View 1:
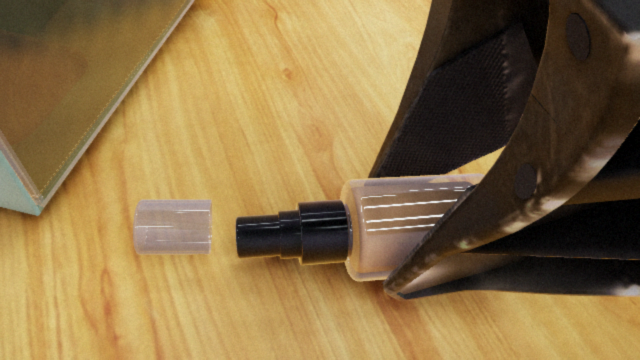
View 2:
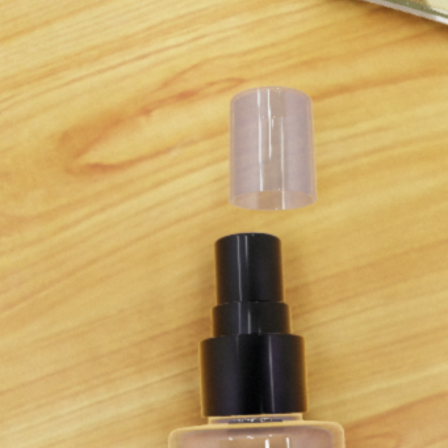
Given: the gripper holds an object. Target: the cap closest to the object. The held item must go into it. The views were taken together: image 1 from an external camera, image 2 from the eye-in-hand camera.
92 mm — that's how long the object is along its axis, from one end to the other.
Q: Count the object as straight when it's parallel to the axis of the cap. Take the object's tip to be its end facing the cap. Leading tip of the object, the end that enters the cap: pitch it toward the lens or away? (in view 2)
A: Toward the lens
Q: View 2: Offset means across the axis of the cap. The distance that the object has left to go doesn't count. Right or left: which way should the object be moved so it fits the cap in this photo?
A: right
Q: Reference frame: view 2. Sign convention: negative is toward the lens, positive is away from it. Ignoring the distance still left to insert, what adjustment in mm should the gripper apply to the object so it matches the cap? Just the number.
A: 2
